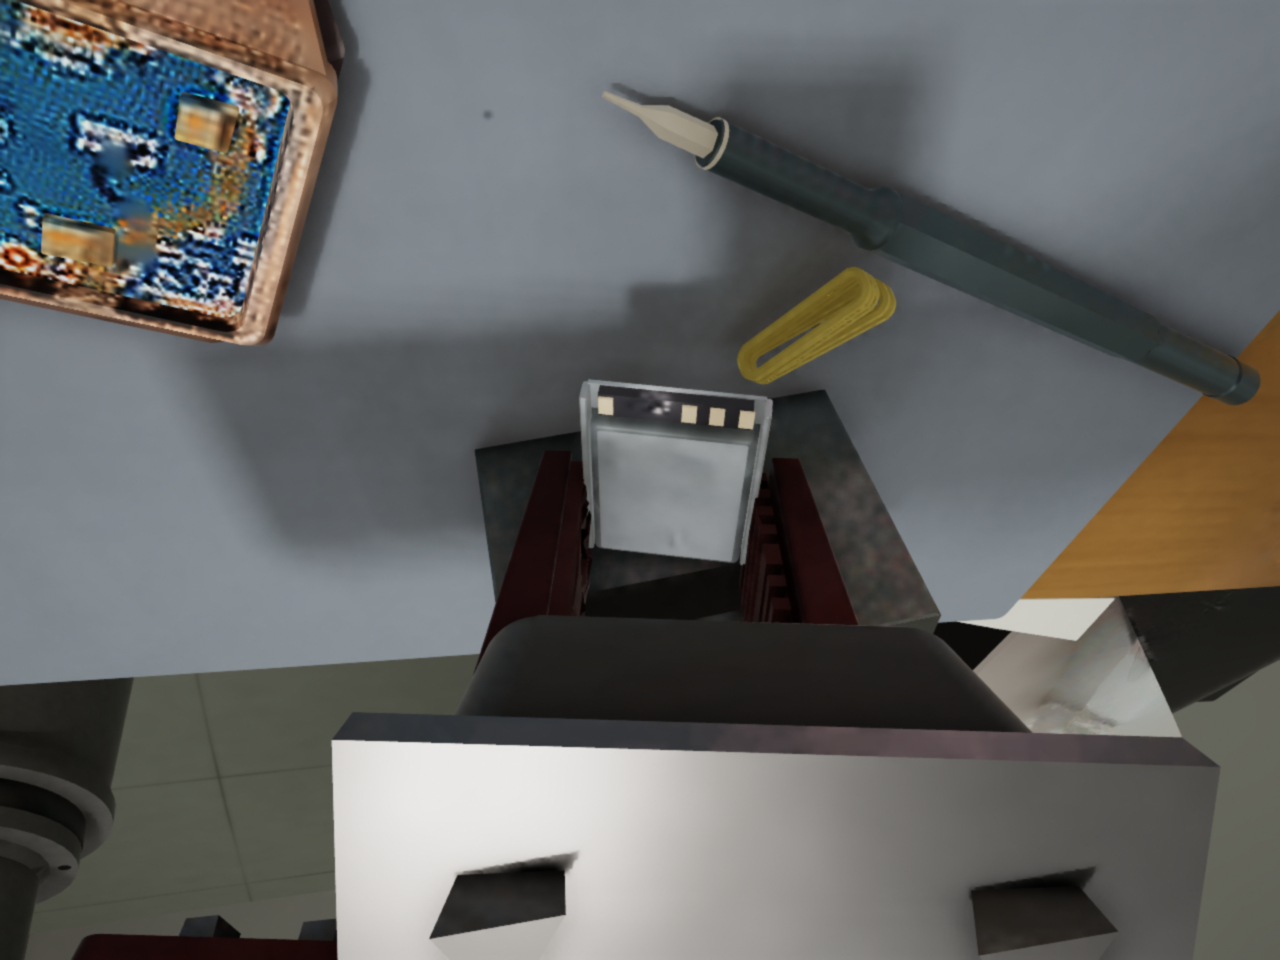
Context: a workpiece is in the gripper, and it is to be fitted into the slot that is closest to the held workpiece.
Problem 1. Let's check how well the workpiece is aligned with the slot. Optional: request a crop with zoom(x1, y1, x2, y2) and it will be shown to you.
zoom(430, 280, 820, 670)
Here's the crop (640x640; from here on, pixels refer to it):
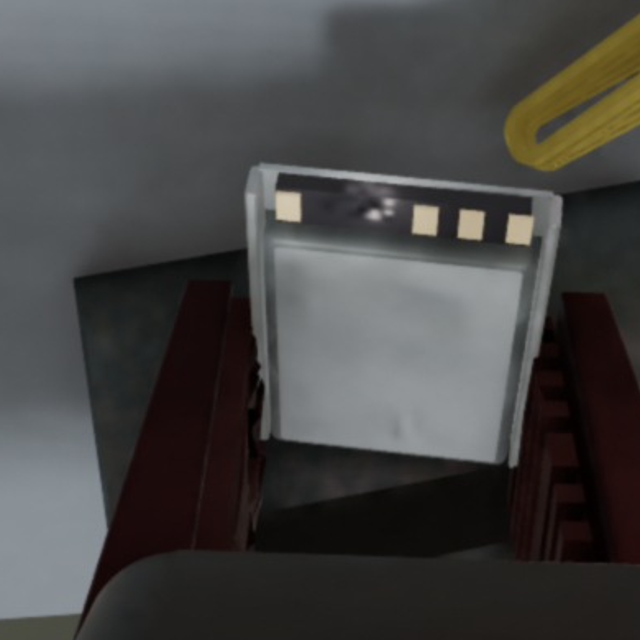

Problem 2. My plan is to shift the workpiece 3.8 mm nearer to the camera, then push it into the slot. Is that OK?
Not yet. Turn the workpiece 20° anticlockwise, as seen from its rear end. Then make that move, and guide it straight in.

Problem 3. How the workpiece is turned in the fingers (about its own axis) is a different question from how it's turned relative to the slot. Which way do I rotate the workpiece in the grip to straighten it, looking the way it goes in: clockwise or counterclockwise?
counterclockwise
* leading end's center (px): [389, 444]
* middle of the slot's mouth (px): [388, 526]
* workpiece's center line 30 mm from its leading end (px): [402, 203]
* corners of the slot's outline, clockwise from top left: [233, 518], [519, 462], [545, 534], [248, 593]
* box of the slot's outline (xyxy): [233, 462, 545, 593]
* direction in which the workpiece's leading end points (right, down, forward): [-0.01, 0.65, 0.76]
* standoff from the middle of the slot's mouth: 7.5 mm
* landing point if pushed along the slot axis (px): [388, 491]
